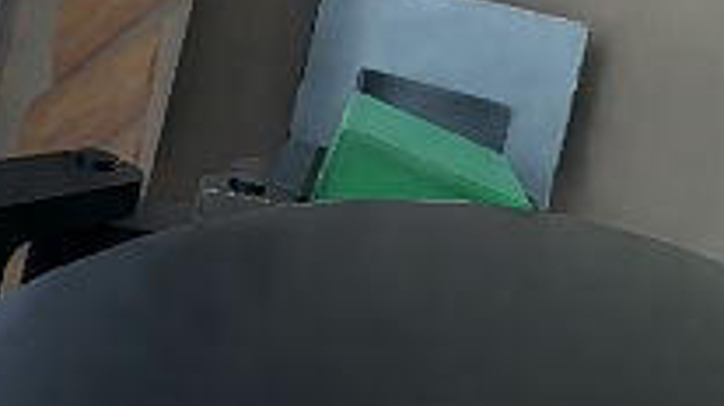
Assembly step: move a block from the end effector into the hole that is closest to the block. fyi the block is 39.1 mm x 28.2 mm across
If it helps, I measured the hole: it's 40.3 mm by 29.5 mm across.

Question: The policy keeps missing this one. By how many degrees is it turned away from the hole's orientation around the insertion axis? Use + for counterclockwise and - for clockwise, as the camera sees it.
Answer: -10°
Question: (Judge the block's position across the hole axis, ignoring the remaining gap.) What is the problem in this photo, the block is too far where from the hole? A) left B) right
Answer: A
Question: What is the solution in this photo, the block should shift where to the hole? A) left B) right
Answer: B
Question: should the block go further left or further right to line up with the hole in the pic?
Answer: further right
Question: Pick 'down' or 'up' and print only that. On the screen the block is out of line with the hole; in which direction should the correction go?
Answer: up
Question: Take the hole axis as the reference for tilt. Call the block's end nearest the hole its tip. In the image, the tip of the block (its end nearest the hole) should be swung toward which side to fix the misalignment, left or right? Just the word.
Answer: right
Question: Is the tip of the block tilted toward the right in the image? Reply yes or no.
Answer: no
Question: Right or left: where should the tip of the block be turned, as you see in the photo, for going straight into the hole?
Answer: right
